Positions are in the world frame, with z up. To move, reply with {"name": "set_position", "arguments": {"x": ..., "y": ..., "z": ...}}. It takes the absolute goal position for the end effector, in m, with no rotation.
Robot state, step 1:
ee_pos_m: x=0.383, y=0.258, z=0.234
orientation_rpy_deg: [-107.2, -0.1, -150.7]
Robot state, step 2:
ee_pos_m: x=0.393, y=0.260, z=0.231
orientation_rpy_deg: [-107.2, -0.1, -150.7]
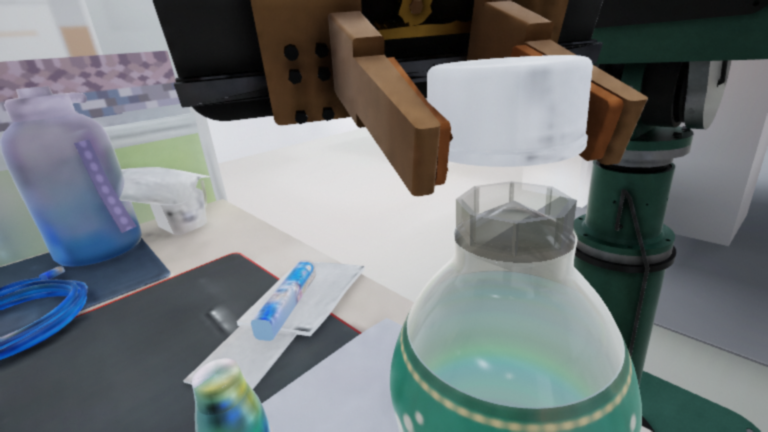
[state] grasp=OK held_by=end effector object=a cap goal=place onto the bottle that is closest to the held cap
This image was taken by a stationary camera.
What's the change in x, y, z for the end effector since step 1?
x=0.010, y=0.002, z=-0.003
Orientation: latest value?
[-107.2, -0.1, -150.7]
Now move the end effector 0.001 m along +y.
{"name": "set_position", "arguments": {"x": 0.393, "y": 0.261, "z": 0.231}}
